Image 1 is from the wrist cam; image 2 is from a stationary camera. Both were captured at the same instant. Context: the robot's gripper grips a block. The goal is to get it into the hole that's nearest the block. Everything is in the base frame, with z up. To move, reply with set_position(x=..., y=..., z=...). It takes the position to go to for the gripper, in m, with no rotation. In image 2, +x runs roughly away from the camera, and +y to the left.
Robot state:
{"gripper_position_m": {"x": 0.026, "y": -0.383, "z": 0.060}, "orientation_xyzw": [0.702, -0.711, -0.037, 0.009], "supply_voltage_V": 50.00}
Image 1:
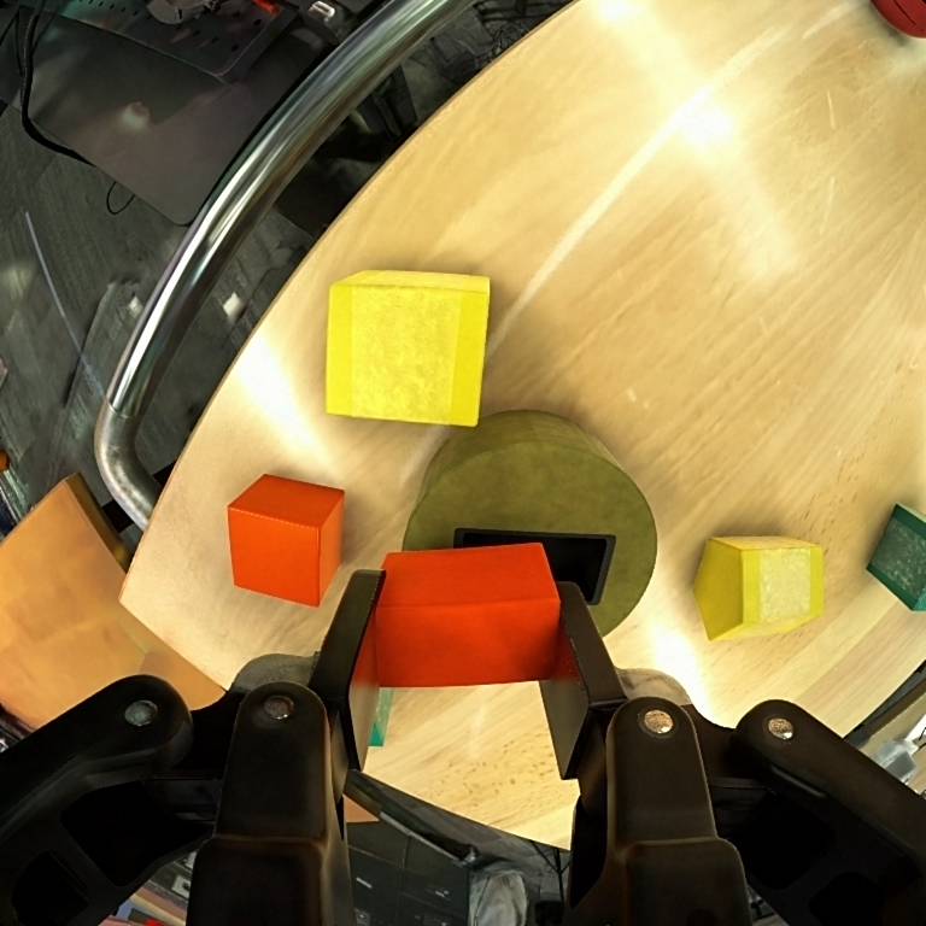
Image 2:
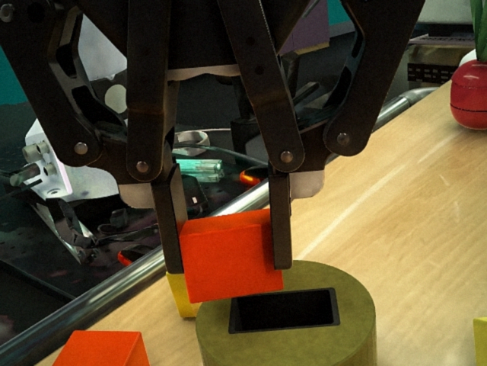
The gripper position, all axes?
{"x": 0.026, "y": -0.383, "z": 0.060}

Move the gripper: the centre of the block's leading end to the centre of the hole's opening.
set_position(x=0.022, y=-0.401, z=0.048)

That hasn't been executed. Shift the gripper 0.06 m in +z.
set_position(x=0.026, y=-0.383, z=0.120)
